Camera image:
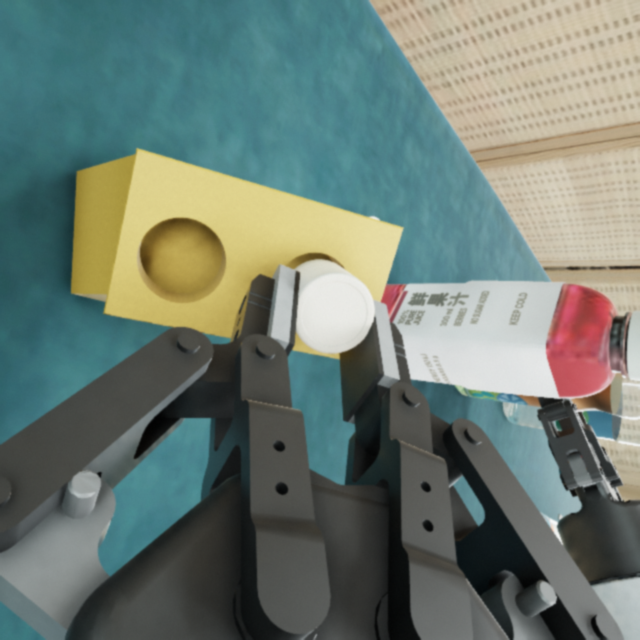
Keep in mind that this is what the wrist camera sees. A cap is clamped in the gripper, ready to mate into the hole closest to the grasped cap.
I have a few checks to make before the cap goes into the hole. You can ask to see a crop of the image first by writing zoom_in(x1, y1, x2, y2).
zoom_in(240, 230, 380, 370)
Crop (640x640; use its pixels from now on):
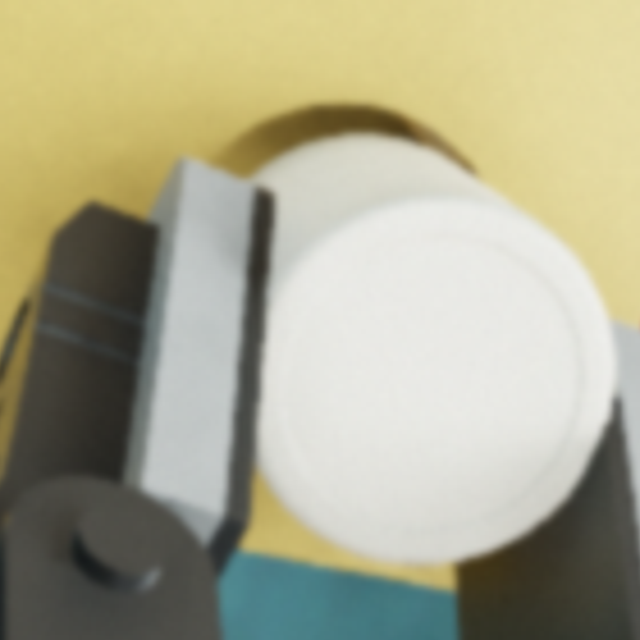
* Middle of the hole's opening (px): (335, 283)
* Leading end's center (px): (356, 298)
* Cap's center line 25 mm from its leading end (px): (430, 383)
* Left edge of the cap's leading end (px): (191, 306)
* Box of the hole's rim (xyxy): [157, 103, 505, 456]
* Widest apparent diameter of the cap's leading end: 332 px
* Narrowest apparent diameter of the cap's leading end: 316 px
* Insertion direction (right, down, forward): [-0.27, -0.26, 0.93]
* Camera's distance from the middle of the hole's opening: 18.2 cm
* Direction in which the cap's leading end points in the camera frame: [-0.20, -0.27, 0.94]
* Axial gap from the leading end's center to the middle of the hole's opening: 6.2 mm
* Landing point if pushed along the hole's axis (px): (335, 281)
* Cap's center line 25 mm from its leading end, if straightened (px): (457, 381)

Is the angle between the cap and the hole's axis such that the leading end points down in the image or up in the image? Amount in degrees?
0°

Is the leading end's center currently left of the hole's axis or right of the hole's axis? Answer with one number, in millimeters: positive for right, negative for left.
0.0

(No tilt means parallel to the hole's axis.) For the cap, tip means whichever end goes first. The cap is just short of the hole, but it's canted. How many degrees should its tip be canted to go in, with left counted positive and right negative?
+4°
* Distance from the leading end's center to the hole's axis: 0.1 mm
